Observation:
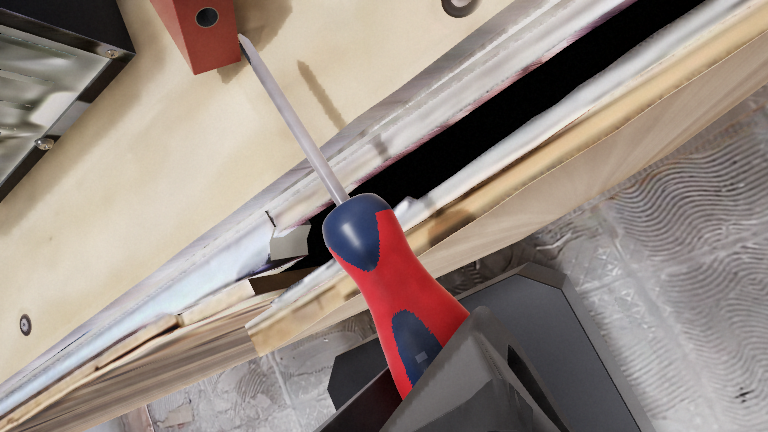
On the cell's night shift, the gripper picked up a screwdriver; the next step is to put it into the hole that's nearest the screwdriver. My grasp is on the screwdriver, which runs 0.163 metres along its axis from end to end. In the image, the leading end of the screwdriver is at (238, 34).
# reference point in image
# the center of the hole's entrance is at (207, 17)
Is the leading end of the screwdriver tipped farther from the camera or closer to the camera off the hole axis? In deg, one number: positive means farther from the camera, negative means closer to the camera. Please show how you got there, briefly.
If it were straight, the screwdriver would be seen about 47° from end-on
It's seen about 47° from end-on
Its tail end leans 47 - 47 = 0°
=> 0

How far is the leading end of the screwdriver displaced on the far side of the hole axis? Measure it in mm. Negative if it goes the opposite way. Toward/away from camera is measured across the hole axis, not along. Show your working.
Leading end at (238, 34), hole at (207, 17)
Gap along the axis ≈ 16.6 mm
Pushed straight in, it lands at (217, 1)
Its miss has a component of 9.1 px closer to the camera
Scale that way ≈ 2.43 px/mm
Offset = 9.1 / 2.43 = 3.7 mm
=> -3.7

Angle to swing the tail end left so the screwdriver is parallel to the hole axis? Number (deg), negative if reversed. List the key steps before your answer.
Leading end at (238, 34)
50 mm back along its center line: (310, 148)
If it were straight, that would be at (312, 147)
The difference has a component of 2.7 px left
At about 3.24 px/mm, that's 2.7 / 3.24 = 0.8 mm
Its tail end leans asin(0.8 / 50) = 1° that way, so its leading end points right
=> -1

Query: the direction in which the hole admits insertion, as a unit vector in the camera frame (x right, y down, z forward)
[-0.54, -0.80, 0.25]

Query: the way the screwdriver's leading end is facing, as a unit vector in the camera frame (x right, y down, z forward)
[-0.53, -0.81, 0.25]
